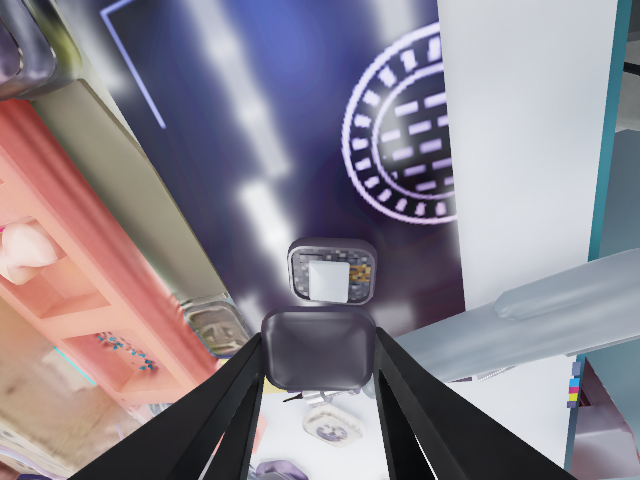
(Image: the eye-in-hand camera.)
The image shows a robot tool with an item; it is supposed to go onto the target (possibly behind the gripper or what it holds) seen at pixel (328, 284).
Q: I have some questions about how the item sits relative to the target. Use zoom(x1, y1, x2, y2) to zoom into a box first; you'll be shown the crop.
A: zoom(260, 230, 450, 420)
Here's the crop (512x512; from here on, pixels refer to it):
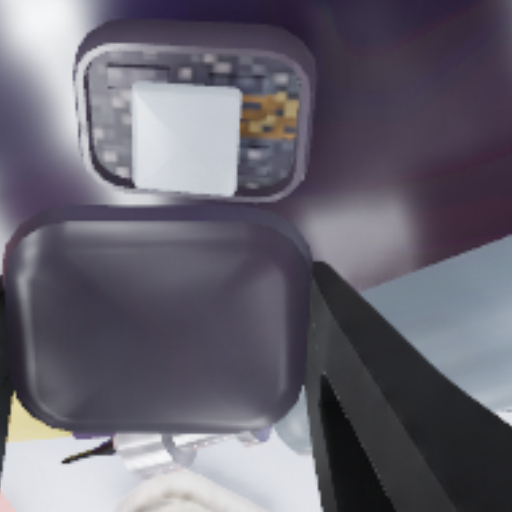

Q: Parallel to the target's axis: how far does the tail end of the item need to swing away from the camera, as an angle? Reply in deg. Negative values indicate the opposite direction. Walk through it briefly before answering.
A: Leading end at [157, 316]
10 mm back along its center line: [156, 367]
If it were straight, that would be at [147, 380]
The difference has a component of 12.5 px closer to the camera
At about 4.84 px/mm, that's 12.5 / 4.84 = 2.6 mm
Its tail end leans asin(2.6 / 10) = 15° that way, so its leading end points farther from the camera
So: 15

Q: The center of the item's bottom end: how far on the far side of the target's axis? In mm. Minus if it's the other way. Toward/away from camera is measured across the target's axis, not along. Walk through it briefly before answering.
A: Leading end at [157, 316], target at [184, 146]
Gap along the axis ≈ 38.7 mm
Pushed straight on, it lands at [185, 144]
Its miss has a component of 1.9 px closer to the camera
Scale that way ≈ 4.21 px/mm
Offset = 1.9 / 4.21 = 0.5 mm
So: -0.5

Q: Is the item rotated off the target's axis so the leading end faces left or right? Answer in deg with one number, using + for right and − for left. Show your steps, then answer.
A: Leading end at [157, 316]
10 mm back along its center line: [156, 367]
If it were straight, that would be at [147, 380]
The difference has a component of 7.0 px right
At about 7.76 px/mm, that's 7.0 / 7.76 = 0.9 mm
Its tail end leans asin(0.9 / 10) = 5° that way, so its leading end points left
So: -5
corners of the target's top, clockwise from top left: [129, 88], [242, 96], [235, 199], [132, 190]
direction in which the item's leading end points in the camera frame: [0.01, -0.27, 0.96]
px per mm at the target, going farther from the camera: 4.2
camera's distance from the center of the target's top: 14.0 cm
